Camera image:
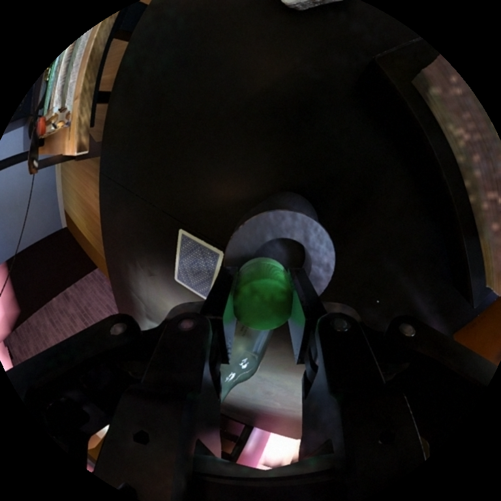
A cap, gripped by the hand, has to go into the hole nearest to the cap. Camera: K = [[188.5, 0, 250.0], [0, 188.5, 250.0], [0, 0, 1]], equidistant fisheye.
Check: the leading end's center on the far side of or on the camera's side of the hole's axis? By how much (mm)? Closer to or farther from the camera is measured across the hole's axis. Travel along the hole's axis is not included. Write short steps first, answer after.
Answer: Leading end at (262, 281), hole at (281, 267)
Gap along the axis ≈ 2.9 mm
Pushed straight in, it lands at (262, 278)
Its miss has a component of 7.2 px away from the camera
Scale that way ≈ 1.79 px/mm
Offset = 7.2 / 1.79 = 4.0 mm
=> Far side, 4.0 mm
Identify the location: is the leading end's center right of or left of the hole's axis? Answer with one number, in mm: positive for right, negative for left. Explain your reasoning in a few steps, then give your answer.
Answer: Leading end at (262, 281), hole at (281, 267)
Gap along the axis ≈ 2.9 mm
Pushed straight in, it lands at (262, 278)
Its miss has a component of 20.5 px left
Scale that way ≈ 2.01 px/mm
Offset = 20.5 / 2.01 = 10.2 mm
=> -10.2
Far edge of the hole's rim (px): (284, 293)
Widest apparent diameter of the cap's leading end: 51 px
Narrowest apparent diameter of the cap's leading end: 45 px
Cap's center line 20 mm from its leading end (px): (263, 304)
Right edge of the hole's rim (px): (311, 262)
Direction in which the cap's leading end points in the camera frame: [0.04, -0.31, 0.95]
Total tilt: 2°
